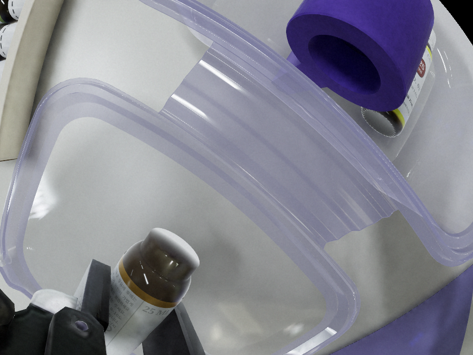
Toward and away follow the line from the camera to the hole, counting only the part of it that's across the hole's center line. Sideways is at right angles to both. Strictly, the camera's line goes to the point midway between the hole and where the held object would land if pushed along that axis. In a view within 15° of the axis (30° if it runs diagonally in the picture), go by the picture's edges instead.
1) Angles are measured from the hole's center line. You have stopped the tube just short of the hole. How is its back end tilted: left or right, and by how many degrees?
Left, 2°

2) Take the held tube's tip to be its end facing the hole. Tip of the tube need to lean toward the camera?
No

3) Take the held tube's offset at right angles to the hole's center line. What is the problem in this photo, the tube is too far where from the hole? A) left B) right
A

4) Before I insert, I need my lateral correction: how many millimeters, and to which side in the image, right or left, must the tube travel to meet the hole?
10.8 mm, right
